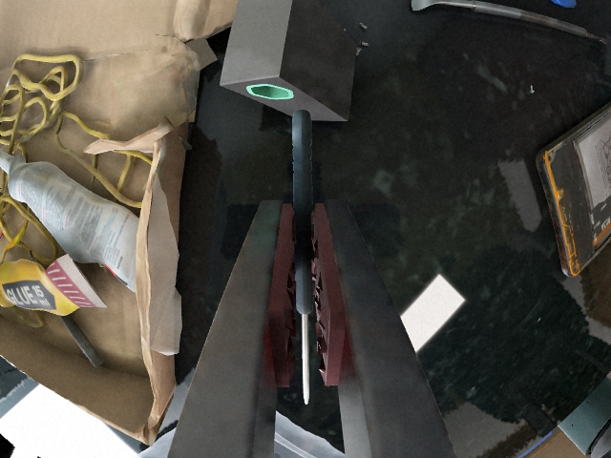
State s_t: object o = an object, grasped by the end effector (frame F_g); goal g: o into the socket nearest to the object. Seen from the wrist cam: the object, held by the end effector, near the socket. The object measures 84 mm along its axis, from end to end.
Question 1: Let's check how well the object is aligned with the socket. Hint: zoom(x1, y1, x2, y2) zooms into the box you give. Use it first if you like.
zoom(210, 30, 400, 220)
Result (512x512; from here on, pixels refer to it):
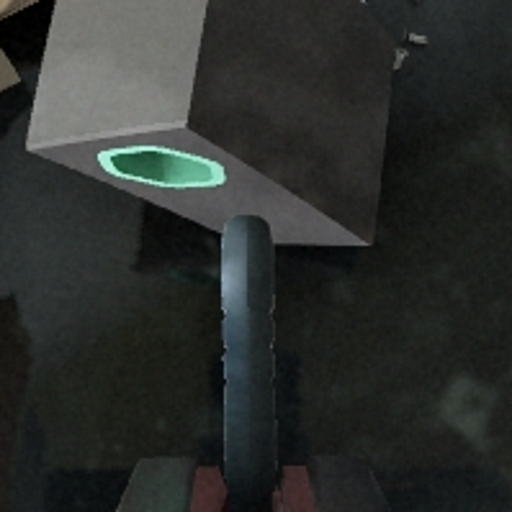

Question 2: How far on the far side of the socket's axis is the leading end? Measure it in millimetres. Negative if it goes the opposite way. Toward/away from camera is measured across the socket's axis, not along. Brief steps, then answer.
Leading end at (247, 218), socket at (162, 168)
Gap along the axis ≈ 5.2 mm
Pushed straight in, it lands at (254, 167)
Its miss has a component of 12.8 px closer to the camera
Scale that way ≈ 2.96 px/mm
Offset = 12.8 / 2.96 = 4.3 mm
So: -4.3

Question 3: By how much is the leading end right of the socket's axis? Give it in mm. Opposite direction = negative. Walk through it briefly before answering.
Leading end at (247, 218), socket at (162, 168)
Gap along the axis ≈ 5.2 mm
Pushed straight in, it lands at (254, 167)
Its miss has a component of 90.9 px right
Scale that way ≈ 10.39 px/mm
Offset = 90.9 / 10.39 = 8.7 mm
So: 8.7

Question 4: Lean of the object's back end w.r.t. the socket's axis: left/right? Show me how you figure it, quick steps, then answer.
Leading end at (247, 218)
20 mm back along its center line: (249, 429)
If it were straight, that would be at (219, 428)
The difference has a component of 29.4 px right
At about 10.85 px/mm, that's 29.4 / 10.85 = 2.7 mm
Its back end leans asin(2.7 / 20) = 8° that way, so its leading end points left
So: right

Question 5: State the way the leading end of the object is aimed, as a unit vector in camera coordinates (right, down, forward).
[-0.01, -0.99, -0.12]

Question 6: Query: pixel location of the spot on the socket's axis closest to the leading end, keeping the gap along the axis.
(154, 217)

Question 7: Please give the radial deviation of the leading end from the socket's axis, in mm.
9.8
